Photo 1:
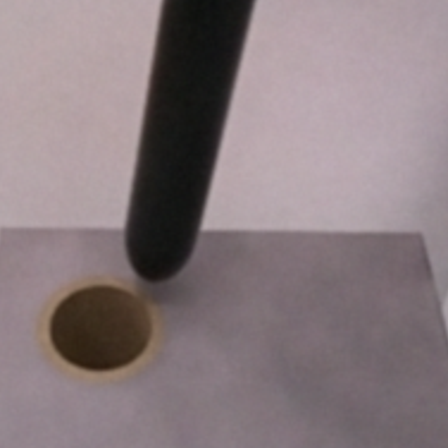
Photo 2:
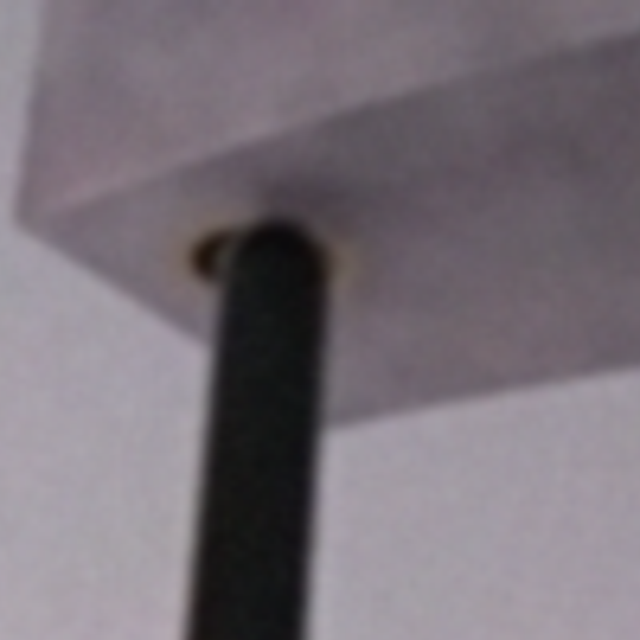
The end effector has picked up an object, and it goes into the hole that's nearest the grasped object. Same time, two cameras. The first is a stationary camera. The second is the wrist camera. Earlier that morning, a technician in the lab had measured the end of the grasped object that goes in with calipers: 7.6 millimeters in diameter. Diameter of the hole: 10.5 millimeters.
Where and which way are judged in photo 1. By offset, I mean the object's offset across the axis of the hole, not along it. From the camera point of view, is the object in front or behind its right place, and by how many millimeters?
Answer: Behind, 5.5 mm
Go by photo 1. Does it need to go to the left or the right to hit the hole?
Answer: left
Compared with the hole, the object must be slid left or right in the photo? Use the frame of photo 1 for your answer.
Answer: Left
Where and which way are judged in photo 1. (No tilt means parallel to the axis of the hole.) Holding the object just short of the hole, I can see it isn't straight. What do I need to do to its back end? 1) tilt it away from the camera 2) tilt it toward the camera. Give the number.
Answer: 2
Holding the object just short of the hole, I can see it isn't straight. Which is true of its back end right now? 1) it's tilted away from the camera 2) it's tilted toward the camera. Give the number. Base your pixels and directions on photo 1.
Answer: 1
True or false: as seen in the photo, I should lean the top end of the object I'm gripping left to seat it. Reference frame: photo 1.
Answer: True
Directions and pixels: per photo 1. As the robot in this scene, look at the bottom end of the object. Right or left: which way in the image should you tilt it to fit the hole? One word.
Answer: right
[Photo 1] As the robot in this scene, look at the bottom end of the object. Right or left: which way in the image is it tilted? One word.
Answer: left
